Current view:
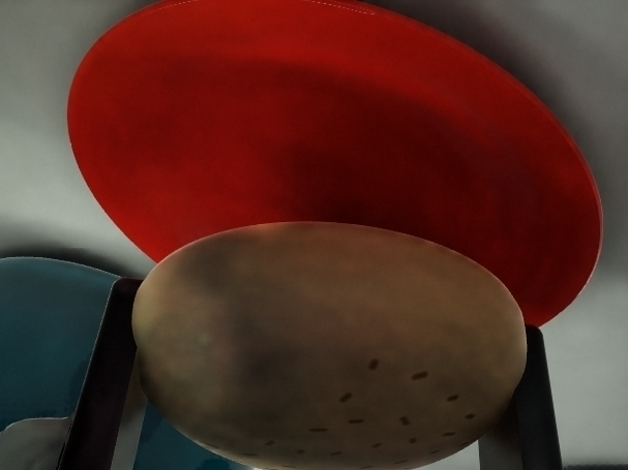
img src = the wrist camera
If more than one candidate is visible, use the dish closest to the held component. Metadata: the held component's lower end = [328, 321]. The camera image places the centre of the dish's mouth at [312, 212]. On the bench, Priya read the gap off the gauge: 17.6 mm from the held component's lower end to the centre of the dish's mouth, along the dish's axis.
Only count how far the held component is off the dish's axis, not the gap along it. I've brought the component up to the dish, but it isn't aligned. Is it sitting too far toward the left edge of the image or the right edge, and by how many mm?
The right edge, 8.9 mm
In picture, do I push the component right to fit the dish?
No
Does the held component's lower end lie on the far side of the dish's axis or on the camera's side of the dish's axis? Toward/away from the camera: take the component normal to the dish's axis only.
far side
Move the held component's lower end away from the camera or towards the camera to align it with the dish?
towards
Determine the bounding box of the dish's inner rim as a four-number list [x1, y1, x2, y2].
[93, 24, 554, 332]
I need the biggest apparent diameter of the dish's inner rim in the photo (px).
474
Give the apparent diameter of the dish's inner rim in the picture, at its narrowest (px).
281
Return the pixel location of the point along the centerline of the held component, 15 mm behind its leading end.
[324, 399]
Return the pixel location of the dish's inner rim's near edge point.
[359, 40]
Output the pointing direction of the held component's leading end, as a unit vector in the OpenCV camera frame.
[0.07, -0.83, 0.55]
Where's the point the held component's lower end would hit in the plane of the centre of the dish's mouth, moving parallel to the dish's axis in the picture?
[352, 243]
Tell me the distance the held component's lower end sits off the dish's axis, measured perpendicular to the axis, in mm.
10.7
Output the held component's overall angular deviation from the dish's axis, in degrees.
12
